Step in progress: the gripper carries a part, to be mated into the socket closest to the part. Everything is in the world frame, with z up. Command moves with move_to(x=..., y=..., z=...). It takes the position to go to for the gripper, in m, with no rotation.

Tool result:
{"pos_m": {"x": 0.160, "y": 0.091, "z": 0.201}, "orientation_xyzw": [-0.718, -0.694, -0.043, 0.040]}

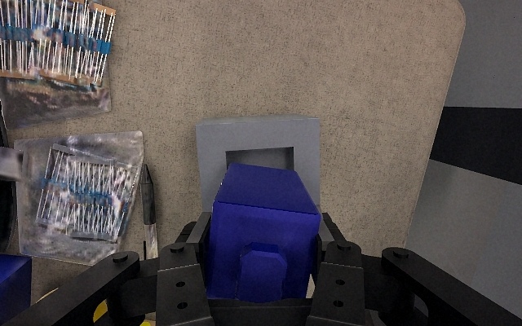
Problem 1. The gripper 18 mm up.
move_to(x=0.160, y=0.091, z=0.219)
